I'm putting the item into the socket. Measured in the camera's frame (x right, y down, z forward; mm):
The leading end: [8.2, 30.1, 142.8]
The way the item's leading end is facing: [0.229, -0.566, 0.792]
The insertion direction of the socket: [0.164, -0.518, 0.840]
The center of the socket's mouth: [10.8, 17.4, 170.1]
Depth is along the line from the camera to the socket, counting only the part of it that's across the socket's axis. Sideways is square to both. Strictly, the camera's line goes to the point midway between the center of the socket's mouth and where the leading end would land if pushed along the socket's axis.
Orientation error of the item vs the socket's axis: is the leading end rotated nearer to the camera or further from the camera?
nearer
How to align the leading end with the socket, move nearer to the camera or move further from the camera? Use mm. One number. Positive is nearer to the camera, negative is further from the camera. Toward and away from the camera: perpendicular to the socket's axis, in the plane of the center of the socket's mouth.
-4
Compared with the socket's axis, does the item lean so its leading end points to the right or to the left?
right
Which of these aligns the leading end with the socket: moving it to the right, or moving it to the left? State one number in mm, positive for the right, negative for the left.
-2
